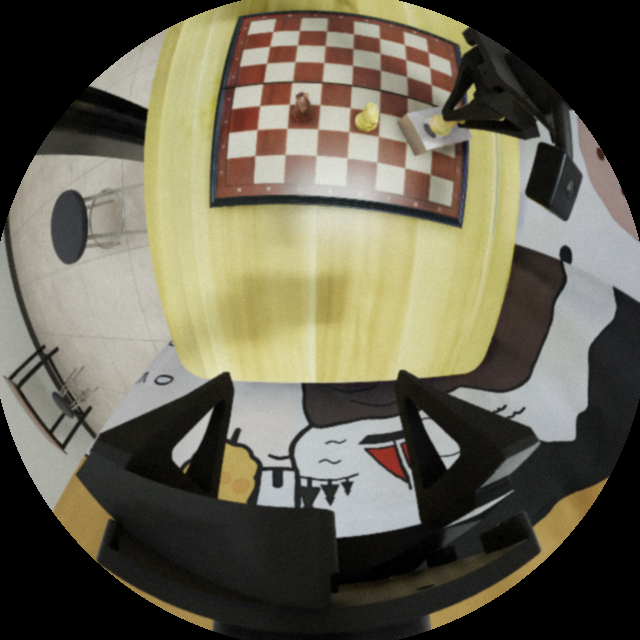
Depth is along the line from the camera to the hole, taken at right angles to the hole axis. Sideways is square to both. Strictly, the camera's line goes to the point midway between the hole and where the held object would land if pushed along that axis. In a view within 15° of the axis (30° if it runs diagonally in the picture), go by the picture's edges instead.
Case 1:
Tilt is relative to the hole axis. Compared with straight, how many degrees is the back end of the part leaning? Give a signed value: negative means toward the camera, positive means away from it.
+14°
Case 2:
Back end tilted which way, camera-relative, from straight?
Away from the camera.
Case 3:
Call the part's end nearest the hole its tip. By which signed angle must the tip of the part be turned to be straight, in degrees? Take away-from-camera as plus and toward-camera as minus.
+14°
